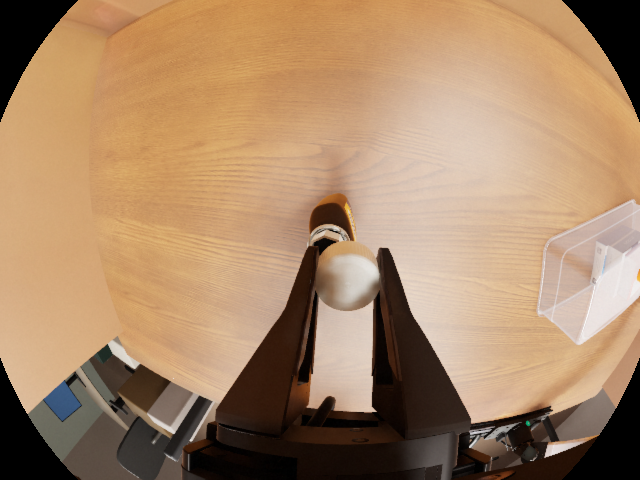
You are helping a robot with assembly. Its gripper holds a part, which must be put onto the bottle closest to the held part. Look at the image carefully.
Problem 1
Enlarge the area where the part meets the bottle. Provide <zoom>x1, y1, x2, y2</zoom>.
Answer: <zoom>290, 190, 420, 320</zoom>
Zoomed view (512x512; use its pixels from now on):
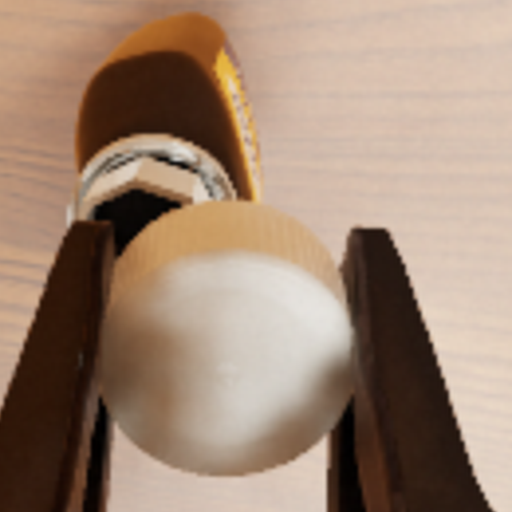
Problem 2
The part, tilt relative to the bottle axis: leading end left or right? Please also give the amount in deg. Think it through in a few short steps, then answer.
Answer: Leading end at (225, 312)
10 mm back along its center line: (226, 350)
If it were straight, that would be at (221, 349)
The difference has a component of 5.3 px right
At about 8.72 px/mm, that's 5.3 / 8.72 = 0.6 mm
Its rear end leans asin(0.6 / 10) = 3° that way, so its leading end points left
Answer: 3° left
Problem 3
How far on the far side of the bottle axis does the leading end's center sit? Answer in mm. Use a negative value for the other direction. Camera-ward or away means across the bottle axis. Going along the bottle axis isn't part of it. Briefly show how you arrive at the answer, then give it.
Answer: Leading end at (225, 312), bottle at (141, 251)
Gap along the axis ≈ 31.8 mm
Pushed straight on, it lands at (235, 224)
Its miss has a component of 48.2 px towards the camera
Scale that way ≈ 5.92 px/mm
Offset = 48.2 / 5.92 = 8.1 mm
Answer: -8.1
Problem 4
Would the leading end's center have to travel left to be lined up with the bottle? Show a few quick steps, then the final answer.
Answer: Leading end at (225, 312), bottle at (141, 251)
Gap along the axis ≈ 31.8 mm
Pushed straight on, it lands at (235, 224)
Its miss has a component of 85.1 px right
Scale that way ≈ 6.35 px/mm
Offset = 85.1 / 6.35 = 13.4 mm
Answer: yes
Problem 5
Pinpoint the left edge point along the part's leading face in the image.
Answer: (108, 286)
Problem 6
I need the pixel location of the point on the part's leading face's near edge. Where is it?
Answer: (255, 201)
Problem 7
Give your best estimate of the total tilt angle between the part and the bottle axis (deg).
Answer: 4
